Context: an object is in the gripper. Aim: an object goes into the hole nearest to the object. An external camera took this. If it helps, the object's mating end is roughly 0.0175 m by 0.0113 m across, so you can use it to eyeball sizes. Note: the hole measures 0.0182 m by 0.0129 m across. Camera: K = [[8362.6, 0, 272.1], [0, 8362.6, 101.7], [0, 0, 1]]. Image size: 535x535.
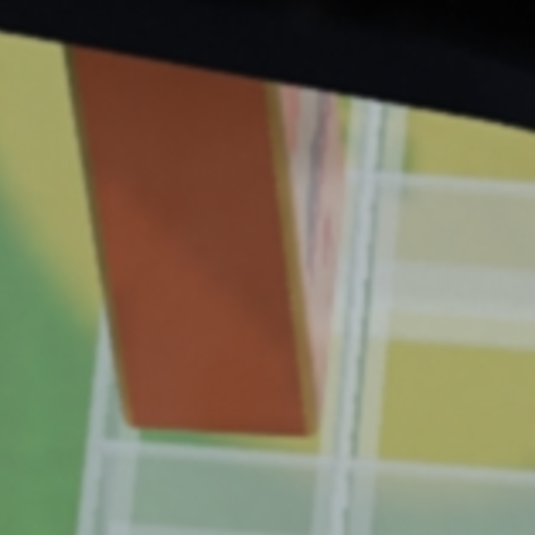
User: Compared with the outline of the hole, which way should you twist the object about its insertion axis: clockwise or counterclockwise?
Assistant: Twist it counterclockwise.
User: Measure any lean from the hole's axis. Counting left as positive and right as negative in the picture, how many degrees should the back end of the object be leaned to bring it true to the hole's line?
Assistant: -4°
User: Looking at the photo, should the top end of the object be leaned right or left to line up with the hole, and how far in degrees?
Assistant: Right, 4°
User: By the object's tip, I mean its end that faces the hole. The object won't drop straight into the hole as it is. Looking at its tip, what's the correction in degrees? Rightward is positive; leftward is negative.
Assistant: -4°
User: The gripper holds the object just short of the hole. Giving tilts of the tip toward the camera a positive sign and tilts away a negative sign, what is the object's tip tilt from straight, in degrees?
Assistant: -4°
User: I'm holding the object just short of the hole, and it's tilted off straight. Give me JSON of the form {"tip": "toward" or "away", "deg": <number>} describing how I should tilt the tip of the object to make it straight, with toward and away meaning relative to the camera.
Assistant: {"tip": "toward", "deg": 4}
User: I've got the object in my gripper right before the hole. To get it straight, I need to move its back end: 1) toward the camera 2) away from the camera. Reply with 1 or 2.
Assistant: 2
